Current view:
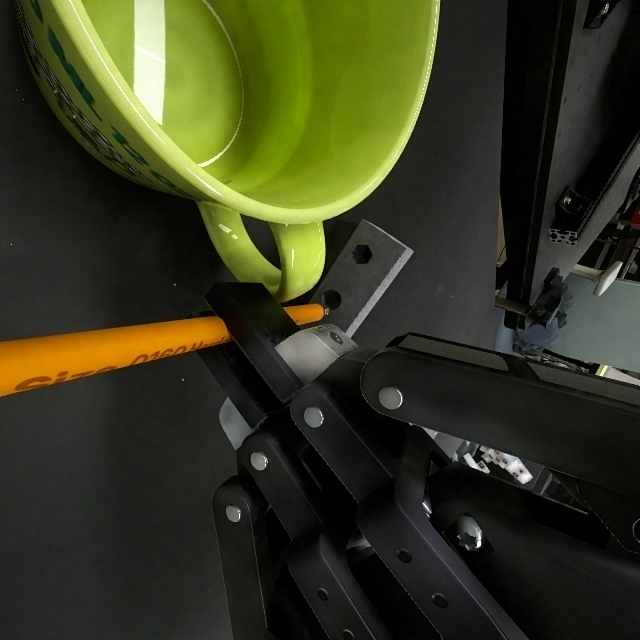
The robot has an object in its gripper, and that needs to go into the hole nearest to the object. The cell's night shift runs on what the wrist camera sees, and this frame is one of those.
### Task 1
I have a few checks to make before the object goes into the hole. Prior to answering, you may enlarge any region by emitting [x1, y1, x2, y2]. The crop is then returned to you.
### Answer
[270, 260, 370, 360]
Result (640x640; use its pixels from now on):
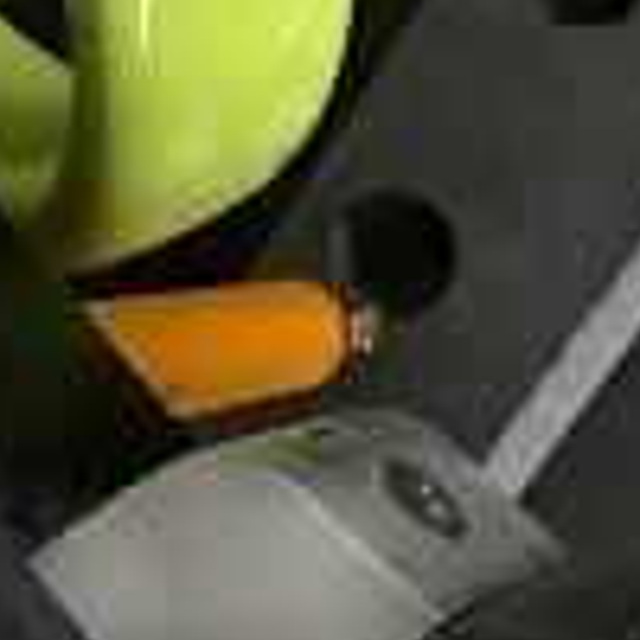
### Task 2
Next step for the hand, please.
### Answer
Tilt the object's tail end 5.3 degrees toward the bottom of the picture and 2.6 degrees to the near side, pivoting on its leading end. Move the object 4 mm toward the top of the picture and 4 mm to the near side. Then guide it straight in.
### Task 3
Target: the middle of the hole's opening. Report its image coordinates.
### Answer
(392, 255)
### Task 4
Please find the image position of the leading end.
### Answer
(358, 321)
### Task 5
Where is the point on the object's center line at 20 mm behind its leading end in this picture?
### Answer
(236, 344)
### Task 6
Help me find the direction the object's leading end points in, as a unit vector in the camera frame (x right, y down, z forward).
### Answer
[0.43, -0.11, 0.90]
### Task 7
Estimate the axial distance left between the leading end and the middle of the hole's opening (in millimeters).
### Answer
2
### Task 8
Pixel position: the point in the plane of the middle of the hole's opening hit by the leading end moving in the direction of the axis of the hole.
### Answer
(369, 316)
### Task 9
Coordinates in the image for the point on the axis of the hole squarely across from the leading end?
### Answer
(382, 259)
